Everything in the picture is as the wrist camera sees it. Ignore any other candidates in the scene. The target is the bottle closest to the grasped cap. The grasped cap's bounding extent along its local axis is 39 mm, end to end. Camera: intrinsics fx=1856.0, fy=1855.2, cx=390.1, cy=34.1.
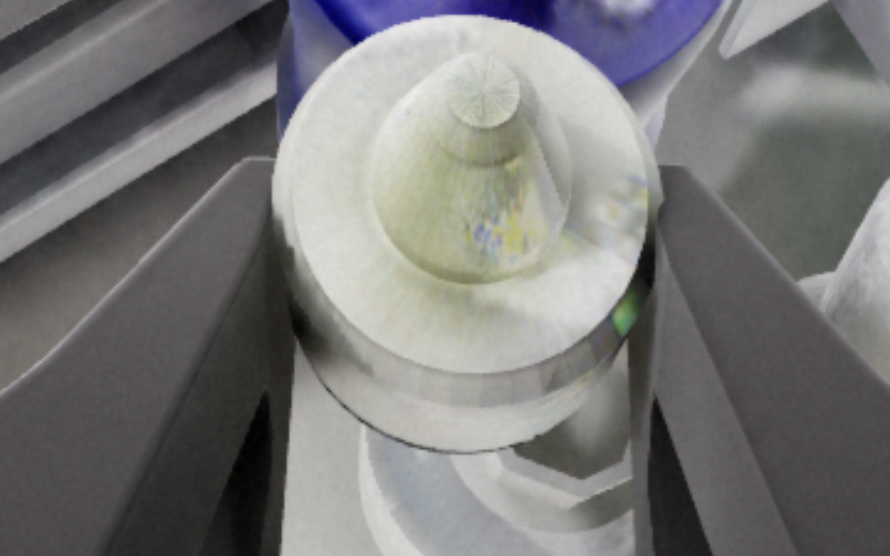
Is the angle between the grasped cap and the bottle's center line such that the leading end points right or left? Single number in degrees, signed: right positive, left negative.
0.6
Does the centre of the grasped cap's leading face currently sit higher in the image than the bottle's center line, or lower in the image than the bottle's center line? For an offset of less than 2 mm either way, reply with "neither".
higher
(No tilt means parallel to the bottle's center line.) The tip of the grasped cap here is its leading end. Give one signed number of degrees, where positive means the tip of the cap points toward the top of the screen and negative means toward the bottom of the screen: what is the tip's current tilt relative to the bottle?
-4.5
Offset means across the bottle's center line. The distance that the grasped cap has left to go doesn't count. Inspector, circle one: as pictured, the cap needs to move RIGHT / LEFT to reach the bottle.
Right
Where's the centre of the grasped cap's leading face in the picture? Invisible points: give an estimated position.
(454, 283)
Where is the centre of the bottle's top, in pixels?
(575, 388)
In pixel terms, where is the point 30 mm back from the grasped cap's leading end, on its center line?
(463, 141)
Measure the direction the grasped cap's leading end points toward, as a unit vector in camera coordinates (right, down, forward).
[0.02, 0.37, 0.93]
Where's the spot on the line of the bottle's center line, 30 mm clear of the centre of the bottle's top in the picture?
(614, 340)
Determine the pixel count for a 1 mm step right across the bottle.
11.8
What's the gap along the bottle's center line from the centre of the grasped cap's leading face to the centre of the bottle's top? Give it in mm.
Unclear from nearly end-on: roughly 29 to 46 mm. A look from the side would help.
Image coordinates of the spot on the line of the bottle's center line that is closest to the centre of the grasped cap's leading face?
(626, 325)
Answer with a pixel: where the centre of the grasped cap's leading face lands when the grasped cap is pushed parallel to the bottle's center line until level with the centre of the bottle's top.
(442, 355)
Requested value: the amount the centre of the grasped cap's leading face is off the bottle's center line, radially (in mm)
11.6 mm
